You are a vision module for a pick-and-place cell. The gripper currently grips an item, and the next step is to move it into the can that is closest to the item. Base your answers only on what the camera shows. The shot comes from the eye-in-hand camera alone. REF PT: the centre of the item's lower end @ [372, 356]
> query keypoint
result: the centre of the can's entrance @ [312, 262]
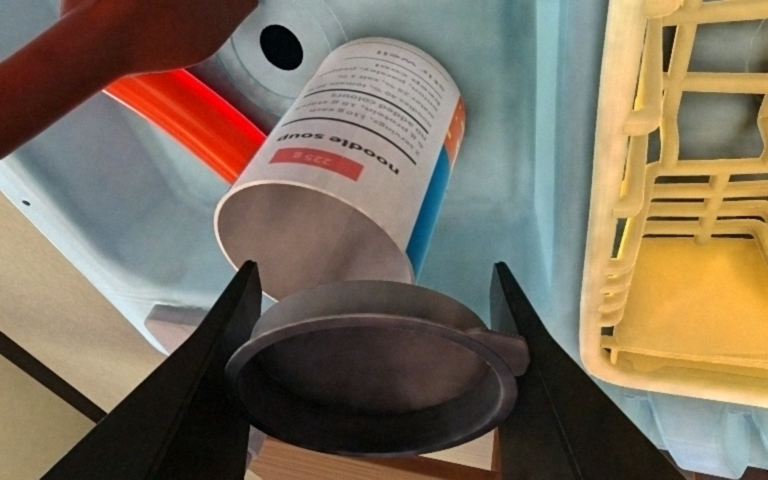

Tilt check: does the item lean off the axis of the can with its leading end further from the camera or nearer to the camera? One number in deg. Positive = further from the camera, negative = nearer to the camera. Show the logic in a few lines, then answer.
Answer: Leading end at [372, 356]
10 mm back along its center line: [370, 394]
If it were straight, that would be at [359, 393]
The difference has a component of 2.2 px nearer to the camera
At about 1.81 px/mm, that's 2.2 / 1.81 = 1.2 mm
Its back end leans asin(1.2 / 10) = 7° that way, so its leading end points further from the camera
Answer: 7
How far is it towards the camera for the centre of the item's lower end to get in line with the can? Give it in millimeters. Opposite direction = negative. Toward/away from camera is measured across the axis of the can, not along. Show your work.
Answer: Leading end at [372, 356], can at [312, 262]
Gap along the axis ≈ 25.5 mm
Pushed straight in, it lands at [398, 277]
Its miss has a component of 19.5 px nearer to the camera
Scale that way ≈ 2.04 px/mm
Offset = 19.5 / 2.04 = 9.6 mm
Answer: -9.6
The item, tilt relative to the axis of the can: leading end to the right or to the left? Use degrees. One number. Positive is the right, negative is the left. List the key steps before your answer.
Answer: Leading end at [372, 356]
10 mm back along its center line: [370, 394]
If it were straight, that would be at [359, 393]
The difference has a component of 10.2 px to the right
At about 4.3 px/mm, that's 10.2 / 4.3 = 2.4 mm
Its back end leans asin(2.4 / 10) = 14° that way, so its leading end points to the left
Answer: -14
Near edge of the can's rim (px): [331, 195]
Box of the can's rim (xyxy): [217, 182, 411, 322]
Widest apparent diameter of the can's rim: 208 px
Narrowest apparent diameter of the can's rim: 118 px
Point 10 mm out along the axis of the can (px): [298, 289]
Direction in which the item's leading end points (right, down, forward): [0.02, -0.71, 0.70]
